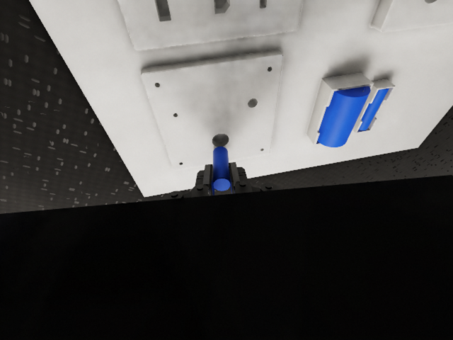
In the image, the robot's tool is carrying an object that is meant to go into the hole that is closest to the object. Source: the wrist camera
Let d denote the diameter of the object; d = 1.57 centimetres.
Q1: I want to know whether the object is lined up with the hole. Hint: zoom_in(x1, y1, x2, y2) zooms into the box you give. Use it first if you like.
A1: zoom_in(170, 120, 270, 220)
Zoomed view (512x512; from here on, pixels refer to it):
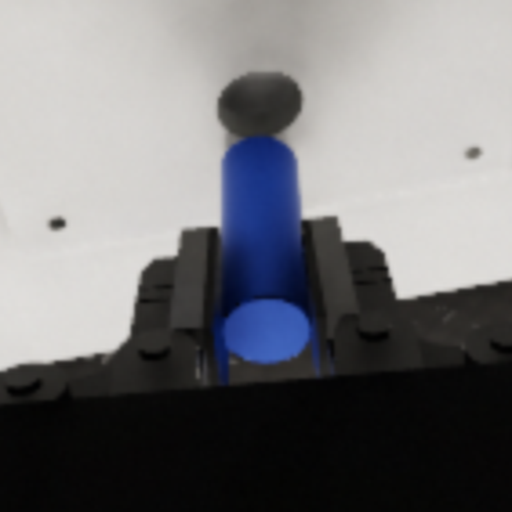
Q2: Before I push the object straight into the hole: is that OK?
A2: Not yet. Tilt the object's back end 6° to the right and 11° further from the camera, pivoting on its leading end. Shift the object 3.2 mm to the right and 11.0 mm nearer to the camera. Then push it straight in.
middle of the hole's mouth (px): [260, 105]
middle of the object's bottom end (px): [259, 167]
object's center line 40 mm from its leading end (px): [265, 296]
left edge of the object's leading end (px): [221, 174]
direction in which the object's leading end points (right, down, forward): [-0.05, -0.63, 0.77]
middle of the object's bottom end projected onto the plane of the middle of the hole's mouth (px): [254, 148]
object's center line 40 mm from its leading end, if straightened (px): [296, 319]
